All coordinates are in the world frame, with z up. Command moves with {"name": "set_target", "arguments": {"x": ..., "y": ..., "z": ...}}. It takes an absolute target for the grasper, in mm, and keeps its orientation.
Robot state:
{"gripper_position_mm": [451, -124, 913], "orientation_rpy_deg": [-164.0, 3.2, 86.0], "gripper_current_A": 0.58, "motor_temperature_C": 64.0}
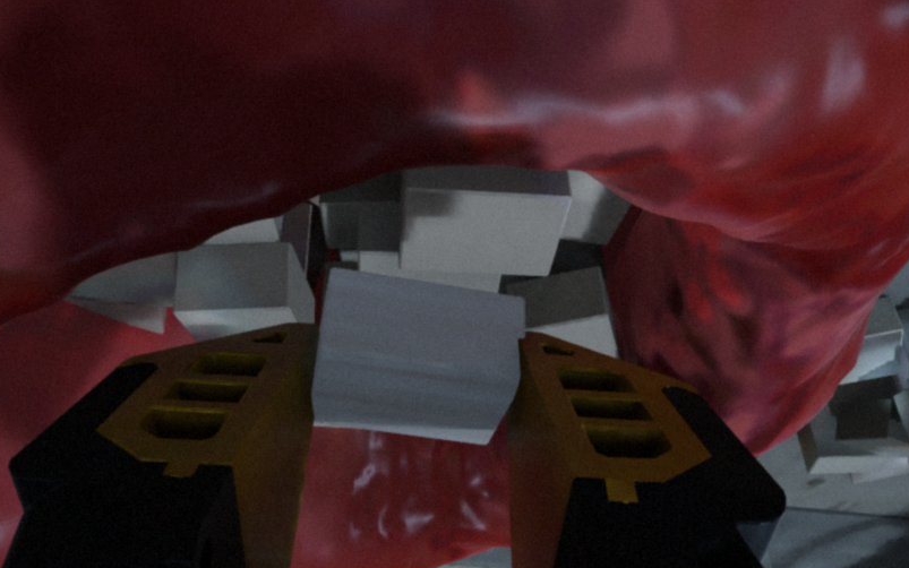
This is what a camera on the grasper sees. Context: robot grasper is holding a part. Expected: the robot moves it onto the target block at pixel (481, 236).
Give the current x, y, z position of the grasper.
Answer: [451, -124, 913]
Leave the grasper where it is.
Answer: {"name": "set_target", "arguments": {"x": 451, "y": -124, "z": 913}}
